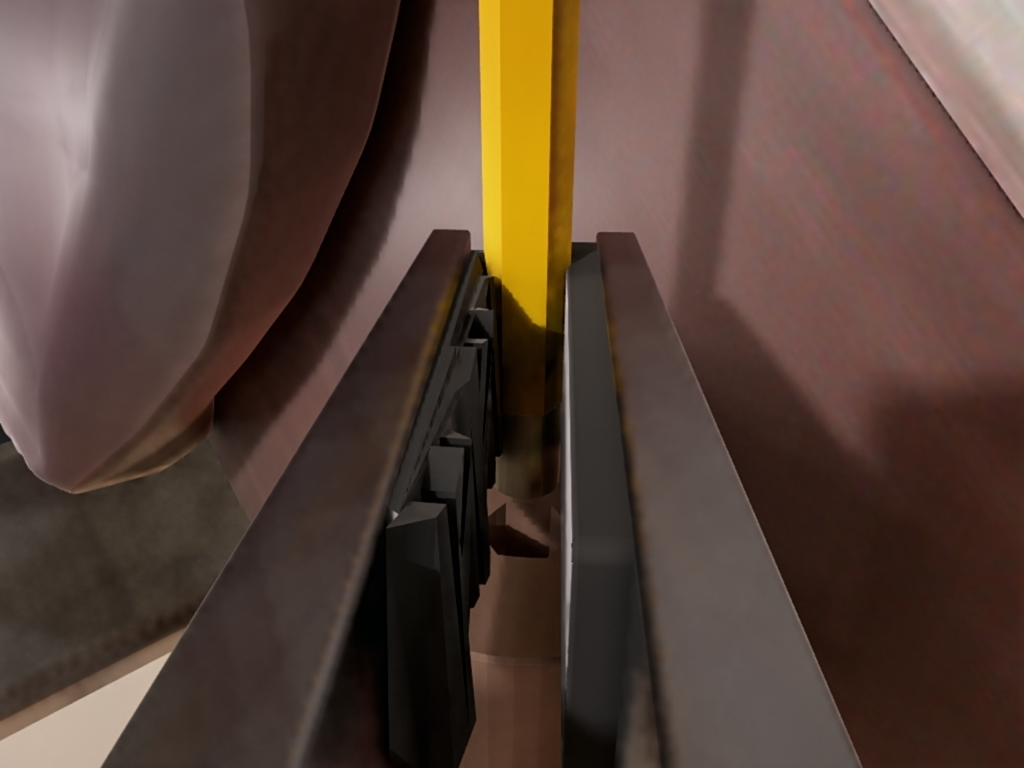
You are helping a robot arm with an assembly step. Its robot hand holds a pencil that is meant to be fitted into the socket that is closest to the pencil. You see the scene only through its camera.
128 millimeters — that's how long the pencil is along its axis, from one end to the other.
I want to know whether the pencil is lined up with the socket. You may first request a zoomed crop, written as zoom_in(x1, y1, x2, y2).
zoom_in(300, 250, 690, 640)
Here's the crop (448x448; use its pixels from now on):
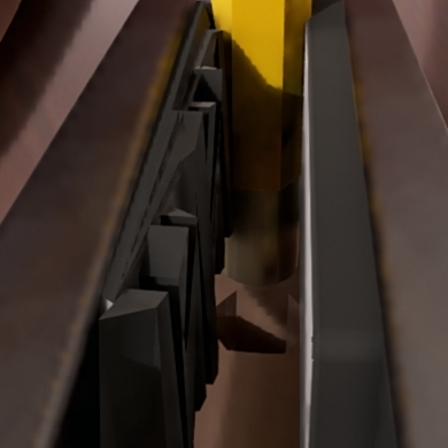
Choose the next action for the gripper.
It's lined up and straight, so guide it straight in.
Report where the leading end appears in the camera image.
[259, 262]
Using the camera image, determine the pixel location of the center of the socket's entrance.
[259, 320]
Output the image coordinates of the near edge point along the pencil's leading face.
[258, 286]
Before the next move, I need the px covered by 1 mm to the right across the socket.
10.4
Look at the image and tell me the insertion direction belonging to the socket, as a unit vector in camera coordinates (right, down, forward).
[-0.01, 0.88, 0.48]
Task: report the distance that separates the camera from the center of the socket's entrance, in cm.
9.1 cm
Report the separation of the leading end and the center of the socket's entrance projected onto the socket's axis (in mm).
6.8 mm
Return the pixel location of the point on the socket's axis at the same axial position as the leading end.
[260, 262]
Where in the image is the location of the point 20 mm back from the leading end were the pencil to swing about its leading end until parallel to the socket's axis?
[263, 63]
